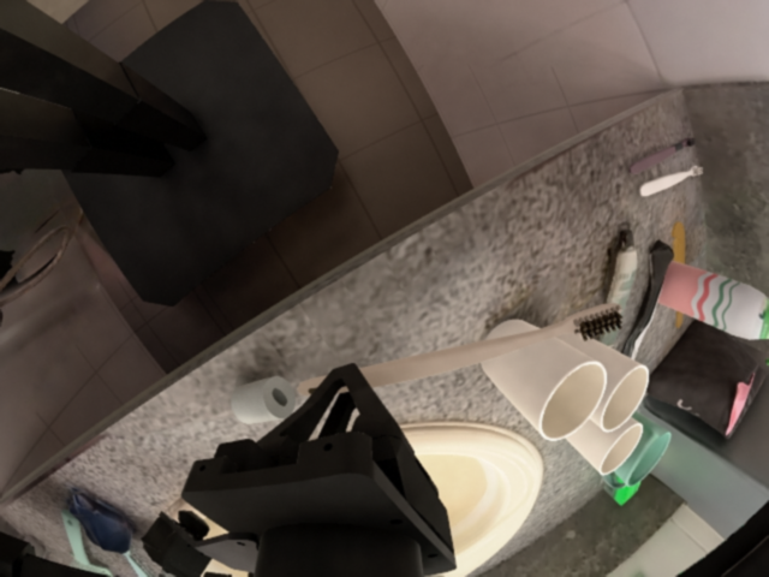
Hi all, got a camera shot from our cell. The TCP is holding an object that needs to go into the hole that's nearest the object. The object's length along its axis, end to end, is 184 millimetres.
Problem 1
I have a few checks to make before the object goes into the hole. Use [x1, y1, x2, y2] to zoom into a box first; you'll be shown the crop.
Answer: [220, 330, 350, 460]
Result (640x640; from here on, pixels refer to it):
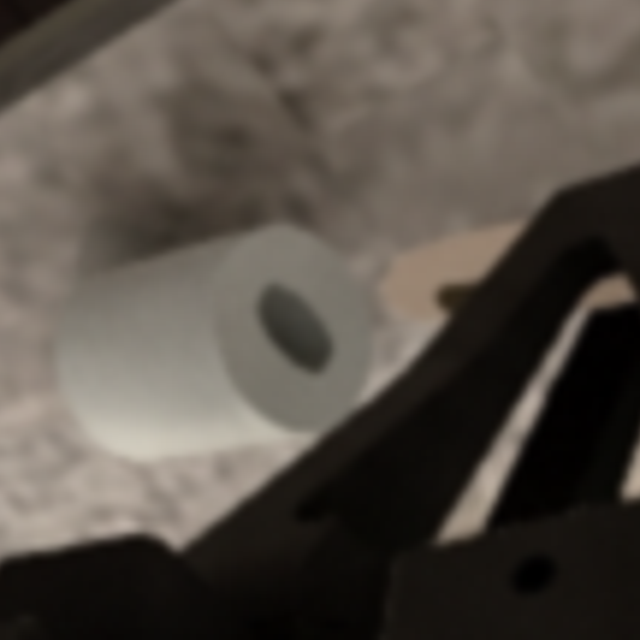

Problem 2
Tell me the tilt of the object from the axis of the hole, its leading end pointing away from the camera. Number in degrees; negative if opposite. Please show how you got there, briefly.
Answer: Leading end at (391, 293)
10 mm back along its center line: (459, 281)
If it were straight, that would be at (449, 278)
The difference has a component of 9.4 px away from the camera
At about 5.59 px/mm, that's 9.4 / 5.59 = 1.7 mm
Its rear end leans asin(1.7 / 10) = 10° that way, so its leading end points towards the camera
So: -10

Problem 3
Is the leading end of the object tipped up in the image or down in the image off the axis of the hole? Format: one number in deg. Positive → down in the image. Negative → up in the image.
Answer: -4

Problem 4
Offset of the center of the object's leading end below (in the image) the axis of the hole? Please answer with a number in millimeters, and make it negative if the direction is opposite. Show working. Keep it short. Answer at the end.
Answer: Leading end at (391, 293), hole at (296, 328)
Gap along the axis ≈ 19.1 mm
Pushed straight in, it lands at (290, 317)
Its miss has a component of 12.2 px up in the image
Scale that way ≈ 7.71 px/mm
Offset = 12.2 / 7.71 = 1.6 mm
So: -1.6
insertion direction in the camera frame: [-0.84, 0.35, 0.42]
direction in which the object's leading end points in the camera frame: [-0.92, 0.28, 0.28]
